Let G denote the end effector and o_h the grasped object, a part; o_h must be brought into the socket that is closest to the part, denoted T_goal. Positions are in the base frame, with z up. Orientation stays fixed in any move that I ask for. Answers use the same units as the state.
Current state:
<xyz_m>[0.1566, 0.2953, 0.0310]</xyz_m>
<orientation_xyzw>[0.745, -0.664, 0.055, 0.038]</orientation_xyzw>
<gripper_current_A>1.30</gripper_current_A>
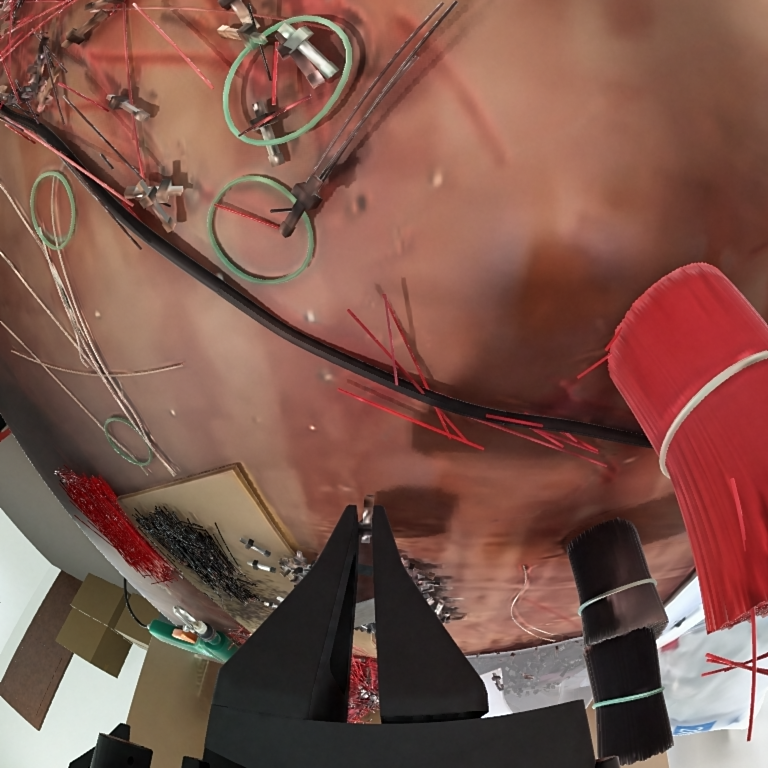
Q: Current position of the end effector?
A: [0.1566, 0.2953, 0.0310]

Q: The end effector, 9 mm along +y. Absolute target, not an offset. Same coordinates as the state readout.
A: [0.1566, 0.3043, 0.0310]
